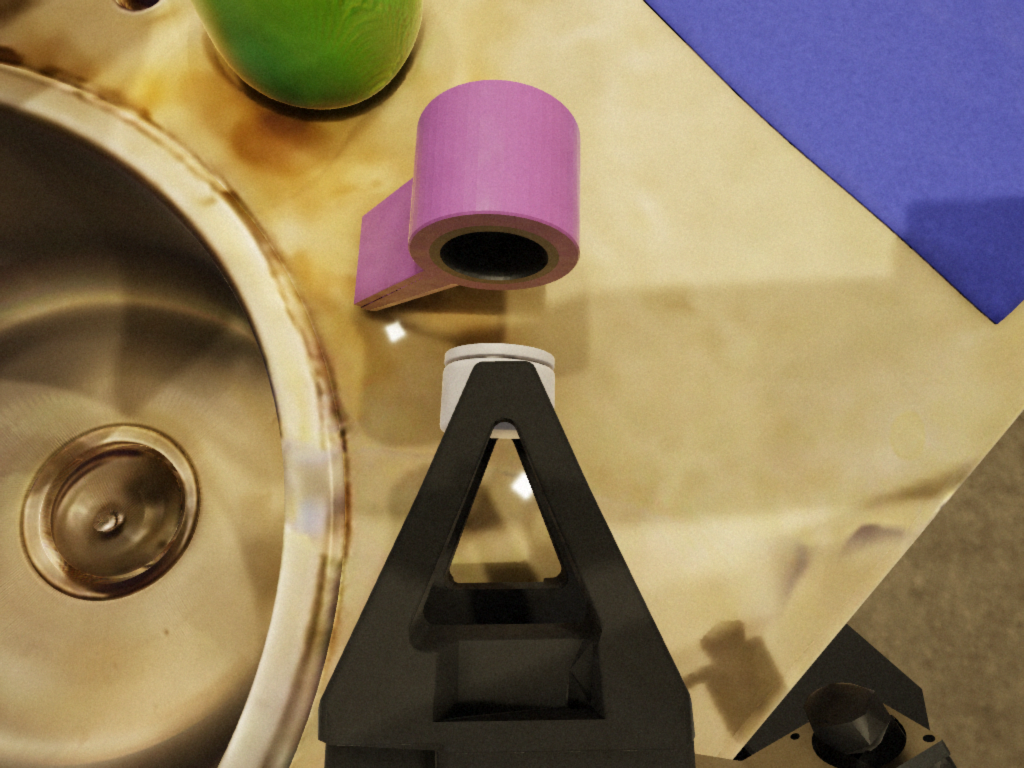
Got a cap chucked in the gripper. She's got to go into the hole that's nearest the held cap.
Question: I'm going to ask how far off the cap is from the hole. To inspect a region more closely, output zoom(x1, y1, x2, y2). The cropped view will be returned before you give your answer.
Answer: zoom(360, 160, 700, 500)
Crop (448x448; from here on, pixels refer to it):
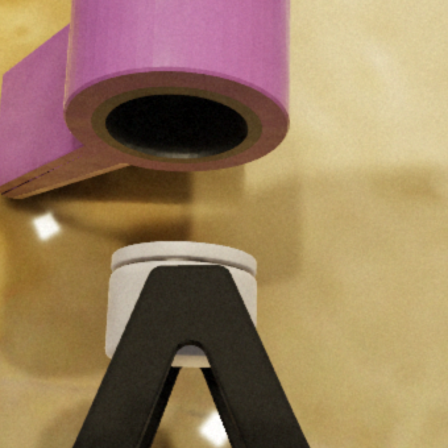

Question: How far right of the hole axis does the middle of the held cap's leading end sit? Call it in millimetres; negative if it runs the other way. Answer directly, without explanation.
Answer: 2.7

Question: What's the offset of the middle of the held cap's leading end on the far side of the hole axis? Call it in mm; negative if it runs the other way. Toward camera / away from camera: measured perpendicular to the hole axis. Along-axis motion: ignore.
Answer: -0.8
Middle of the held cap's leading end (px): [184, 260]
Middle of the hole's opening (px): [177, 129]
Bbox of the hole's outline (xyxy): [105, 94, 248, 158]
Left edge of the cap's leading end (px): [112, 257]
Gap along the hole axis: 30.1 mm
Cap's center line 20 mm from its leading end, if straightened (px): [180, 354]
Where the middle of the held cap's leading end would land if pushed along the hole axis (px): [189, 128]
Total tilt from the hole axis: 0°
